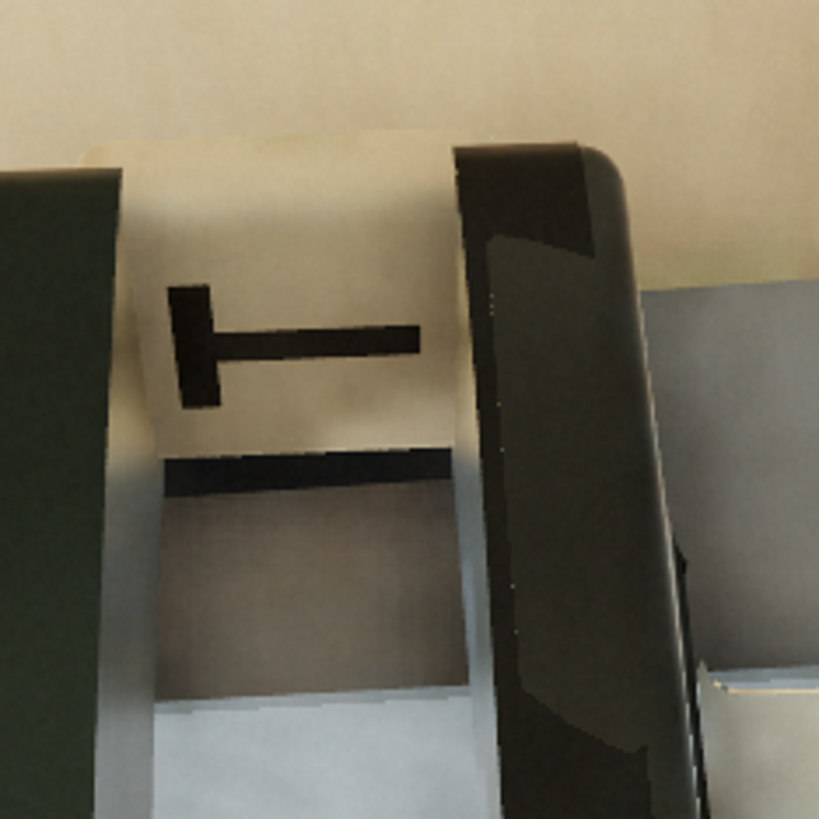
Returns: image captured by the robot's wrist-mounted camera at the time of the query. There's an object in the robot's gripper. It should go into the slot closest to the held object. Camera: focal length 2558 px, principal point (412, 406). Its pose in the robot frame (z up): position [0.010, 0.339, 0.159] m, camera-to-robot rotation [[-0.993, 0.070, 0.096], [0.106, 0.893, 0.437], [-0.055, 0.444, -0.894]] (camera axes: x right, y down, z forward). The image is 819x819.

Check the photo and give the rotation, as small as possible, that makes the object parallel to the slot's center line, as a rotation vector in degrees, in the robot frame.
[-1, 3, 6]
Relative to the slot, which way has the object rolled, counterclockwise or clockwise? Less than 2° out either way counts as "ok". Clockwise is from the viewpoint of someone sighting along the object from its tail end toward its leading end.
counterclockwise
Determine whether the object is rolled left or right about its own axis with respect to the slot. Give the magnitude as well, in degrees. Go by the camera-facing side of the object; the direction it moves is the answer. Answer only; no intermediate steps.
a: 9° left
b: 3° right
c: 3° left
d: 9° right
b
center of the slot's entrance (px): (305, 433)
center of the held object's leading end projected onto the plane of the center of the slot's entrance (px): (325, 504)
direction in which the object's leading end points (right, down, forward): [0.00, 0.60, 0.80]
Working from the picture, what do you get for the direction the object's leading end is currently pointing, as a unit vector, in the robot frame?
[0.12, 0.89, -0.45]
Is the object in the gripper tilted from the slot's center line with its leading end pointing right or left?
left
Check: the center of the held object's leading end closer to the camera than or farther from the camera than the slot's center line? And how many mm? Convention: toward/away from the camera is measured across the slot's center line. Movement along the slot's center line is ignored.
closer, 5 mm
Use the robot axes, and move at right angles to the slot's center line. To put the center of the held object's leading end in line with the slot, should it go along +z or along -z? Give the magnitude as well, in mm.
-z, 4 mm
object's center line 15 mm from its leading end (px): (292, 225)
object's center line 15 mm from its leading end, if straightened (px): (252, 229)
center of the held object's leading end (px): (304, 426)
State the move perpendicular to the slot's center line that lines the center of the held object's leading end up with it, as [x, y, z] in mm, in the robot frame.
[1.1, -2.1, -4.1]
